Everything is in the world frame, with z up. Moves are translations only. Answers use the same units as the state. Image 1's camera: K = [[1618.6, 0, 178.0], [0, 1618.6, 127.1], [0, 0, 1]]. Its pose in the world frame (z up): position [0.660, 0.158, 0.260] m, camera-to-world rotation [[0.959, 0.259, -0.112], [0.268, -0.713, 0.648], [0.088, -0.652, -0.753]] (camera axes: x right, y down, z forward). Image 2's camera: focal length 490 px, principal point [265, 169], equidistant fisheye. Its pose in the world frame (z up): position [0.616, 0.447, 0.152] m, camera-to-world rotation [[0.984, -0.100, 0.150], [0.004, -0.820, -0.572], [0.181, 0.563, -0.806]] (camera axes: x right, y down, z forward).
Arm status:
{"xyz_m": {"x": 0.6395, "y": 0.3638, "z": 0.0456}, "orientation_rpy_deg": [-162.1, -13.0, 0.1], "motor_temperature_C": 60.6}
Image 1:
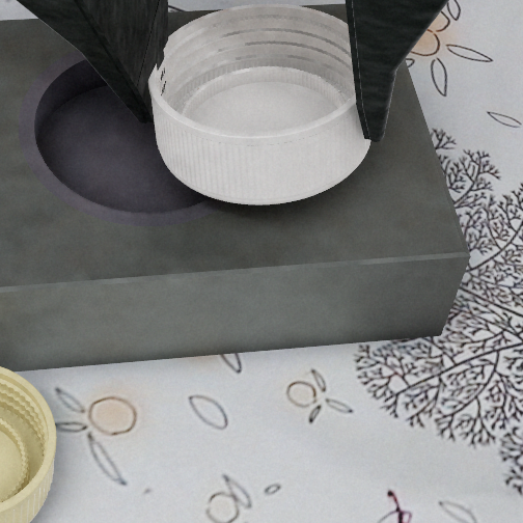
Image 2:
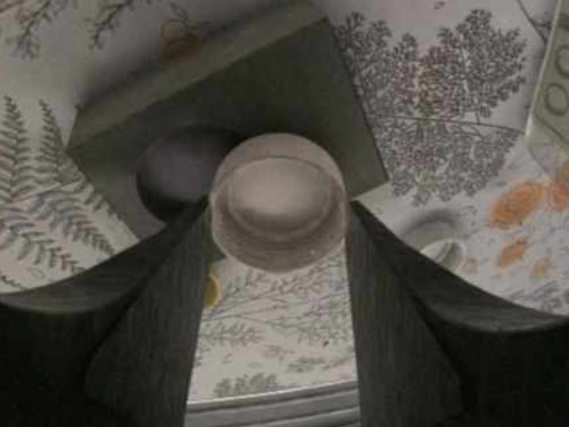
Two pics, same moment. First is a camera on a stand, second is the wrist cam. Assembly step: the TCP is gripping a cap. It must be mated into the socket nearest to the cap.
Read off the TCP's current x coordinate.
0.6395
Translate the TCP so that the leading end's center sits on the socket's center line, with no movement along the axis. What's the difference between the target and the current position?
{"x": -0.0235, "y": 0.0010, "z": 0.0000}
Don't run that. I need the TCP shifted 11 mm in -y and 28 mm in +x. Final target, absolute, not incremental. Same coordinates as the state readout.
{"x": 0.6675, "y": 0.3528, "z": 0.0456}
